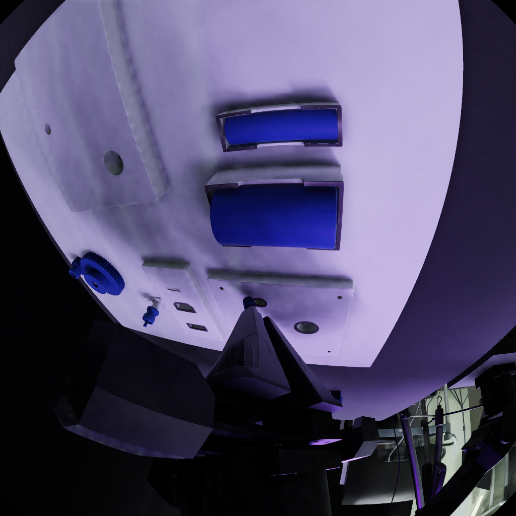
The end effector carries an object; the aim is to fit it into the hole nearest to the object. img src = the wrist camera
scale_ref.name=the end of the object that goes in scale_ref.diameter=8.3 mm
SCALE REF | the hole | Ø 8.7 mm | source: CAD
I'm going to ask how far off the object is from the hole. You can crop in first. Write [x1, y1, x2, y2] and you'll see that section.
[200, 240, 300, 340]
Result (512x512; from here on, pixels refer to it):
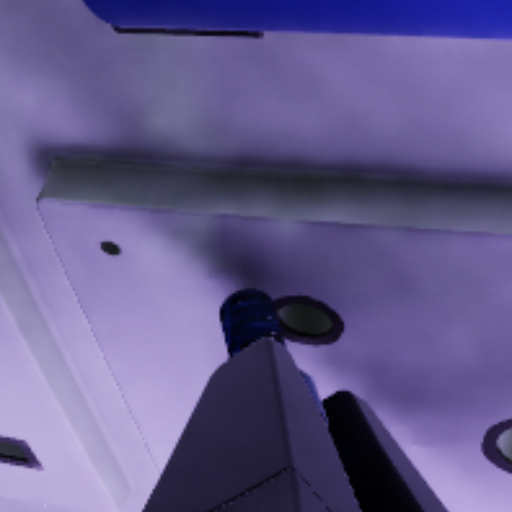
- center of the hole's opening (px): (304, 321)
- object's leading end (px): (246, 310)
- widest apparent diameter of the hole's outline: 57 px
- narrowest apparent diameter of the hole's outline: 31 px
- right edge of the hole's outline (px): (331, 329)
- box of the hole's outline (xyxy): [277, 304, 332, 338]
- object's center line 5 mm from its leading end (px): (251, 330)
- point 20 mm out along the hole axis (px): (273, 429)
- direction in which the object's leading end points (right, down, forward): [-0.20, -0.46, 0.87]
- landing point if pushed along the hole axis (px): (253, 286)
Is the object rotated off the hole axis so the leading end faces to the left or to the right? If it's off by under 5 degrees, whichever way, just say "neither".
left
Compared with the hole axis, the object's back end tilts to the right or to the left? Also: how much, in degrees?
20 degrees right
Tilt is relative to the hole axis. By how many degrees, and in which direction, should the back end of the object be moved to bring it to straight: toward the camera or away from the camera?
21°, away from the camera
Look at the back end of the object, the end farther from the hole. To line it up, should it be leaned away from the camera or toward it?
Away
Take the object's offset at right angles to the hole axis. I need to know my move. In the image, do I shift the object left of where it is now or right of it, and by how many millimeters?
Right of it, 9 mm
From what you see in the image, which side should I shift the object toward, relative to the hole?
The right
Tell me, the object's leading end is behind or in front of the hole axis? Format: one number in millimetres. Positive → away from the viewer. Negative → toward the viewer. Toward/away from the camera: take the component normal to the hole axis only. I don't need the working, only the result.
-5
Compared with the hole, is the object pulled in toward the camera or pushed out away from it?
Pulled in
